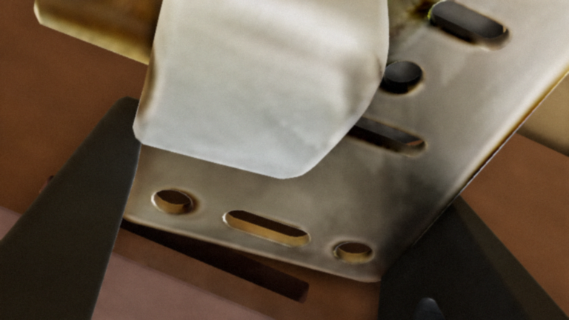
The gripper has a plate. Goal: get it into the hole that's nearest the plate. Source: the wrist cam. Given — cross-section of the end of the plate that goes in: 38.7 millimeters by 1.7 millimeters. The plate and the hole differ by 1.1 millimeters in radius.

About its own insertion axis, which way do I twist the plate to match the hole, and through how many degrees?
Clockwise, through 8.8 degrees.
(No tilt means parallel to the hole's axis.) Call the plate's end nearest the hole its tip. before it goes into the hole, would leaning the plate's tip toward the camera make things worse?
no
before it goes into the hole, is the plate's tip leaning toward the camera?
no
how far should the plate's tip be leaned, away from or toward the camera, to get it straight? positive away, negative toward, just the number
-2.3°
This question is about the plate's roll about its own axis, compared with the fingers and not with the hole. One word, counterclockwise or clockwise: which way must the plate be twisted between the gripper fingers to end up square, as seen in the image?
counterclockwise
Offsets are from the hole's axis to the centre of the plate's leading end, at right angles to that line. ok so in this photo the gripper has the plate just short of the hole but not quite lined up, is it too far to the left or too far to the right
too far to the right
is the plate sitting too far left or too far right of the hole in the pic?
too far right
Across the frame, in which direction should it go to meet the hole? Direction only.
left
